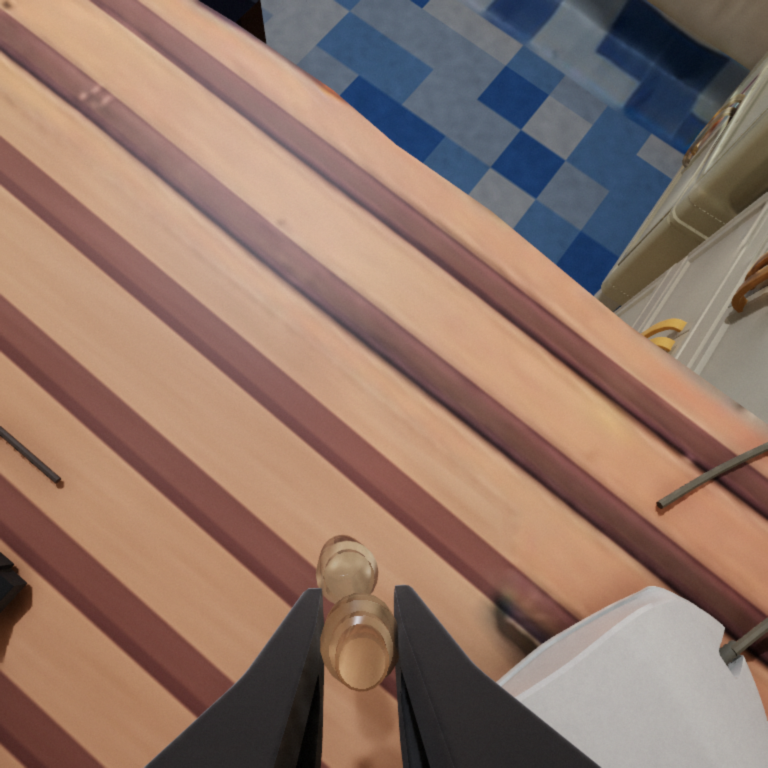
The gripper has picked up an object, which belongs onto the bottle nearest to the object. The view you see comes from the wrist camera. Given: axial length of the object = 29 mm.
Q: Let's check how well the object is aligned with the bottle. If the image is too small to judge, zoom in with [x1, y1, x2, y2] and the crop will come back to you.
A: [220, 500, 450, 730]
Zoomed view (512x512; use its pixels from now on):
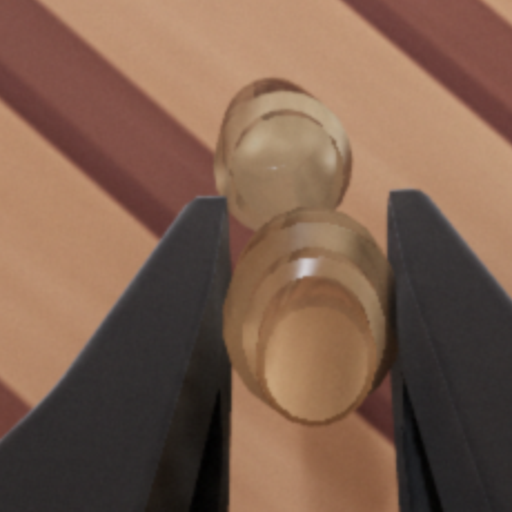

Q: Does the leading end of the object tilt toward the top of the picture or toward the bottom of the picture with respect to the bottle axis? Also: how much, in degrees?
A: Down, 2 degrees

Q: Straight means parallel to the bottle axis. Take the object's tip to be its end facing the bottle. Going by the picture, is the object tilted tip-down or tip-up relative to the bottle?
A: tip-down

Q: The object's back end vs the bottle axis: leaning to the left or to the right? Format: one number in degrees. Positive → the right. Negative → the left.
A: -2

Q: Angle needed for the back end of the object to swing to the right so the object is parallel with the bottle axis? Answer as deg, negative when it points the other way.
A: +2

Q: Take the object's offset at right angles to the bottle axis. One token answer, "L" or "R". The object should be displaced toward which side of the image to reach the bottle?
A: L

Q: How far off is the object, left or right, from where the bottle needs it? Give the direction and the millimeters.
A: 2.1 mm right

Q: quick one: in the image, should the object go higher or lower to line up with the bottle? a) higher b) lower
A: a

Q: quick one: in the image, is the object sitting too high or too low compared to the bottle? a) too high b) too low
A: b

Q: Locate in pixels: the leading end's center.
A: (311, 291)

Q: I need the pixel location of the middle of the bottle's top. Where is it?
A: (287, 174)

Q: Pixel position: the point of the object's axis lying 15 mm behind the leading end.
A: (313, 323)

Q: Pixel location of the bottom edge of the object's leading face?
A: (311, 379)

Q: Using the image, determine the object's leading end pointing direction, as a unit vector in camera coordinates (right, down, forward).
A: [-0.05, 0.26, 0.96]

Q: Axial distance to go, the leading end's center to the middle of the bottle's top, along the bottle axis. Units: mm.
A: Hard to tell when looking along the axis: roughly 0 to 12 mm. A side view would settle it.

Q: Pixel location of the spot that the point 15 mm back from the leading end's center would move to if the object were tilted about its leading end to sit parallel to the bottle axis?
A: (320, 328)

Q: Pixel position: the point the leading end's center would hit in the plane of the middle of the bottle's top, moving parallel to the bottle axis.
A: (309, 281)
